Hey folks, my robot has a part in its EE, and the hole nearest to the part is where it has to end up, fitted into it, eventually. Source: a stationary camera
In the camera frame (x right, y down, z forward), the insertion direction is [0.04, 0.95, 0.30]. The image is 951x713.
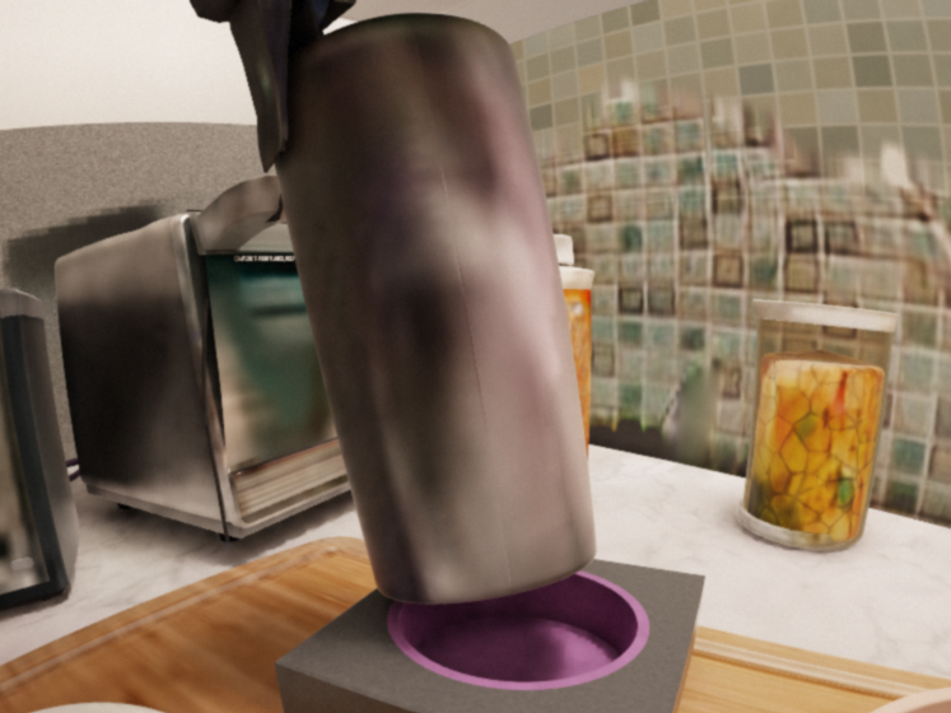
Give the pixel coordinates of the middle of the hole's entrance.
(517, 614)
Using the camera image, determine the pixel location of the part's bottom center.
(486, 571)
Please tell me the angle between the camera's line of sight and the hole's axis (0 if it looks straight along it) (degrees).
60
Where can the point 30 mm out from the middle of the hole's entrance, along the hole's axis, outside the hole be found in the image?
(519, 525)
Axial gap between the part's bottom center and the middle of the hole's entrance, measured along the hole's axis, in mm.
10 mm
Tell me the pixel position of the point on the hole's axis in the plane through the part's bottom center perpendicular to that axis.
(518, 586)
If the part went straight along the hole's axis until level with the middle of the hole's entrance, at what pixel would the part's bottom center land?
(486, 598)
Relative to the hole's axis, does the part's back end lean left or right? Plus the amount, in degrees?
10° left
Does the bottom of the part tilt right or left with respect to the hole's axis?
Right
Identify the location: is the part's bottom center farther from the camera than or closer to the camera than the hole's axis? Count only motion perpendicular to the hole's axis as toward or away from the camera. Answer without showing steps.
Farther
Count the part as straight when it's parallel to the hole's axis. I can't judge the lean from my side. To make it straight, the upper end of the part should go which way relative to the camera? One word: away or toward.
toward
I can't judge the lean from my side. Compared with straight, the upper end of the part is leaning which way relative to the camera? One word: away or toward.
away
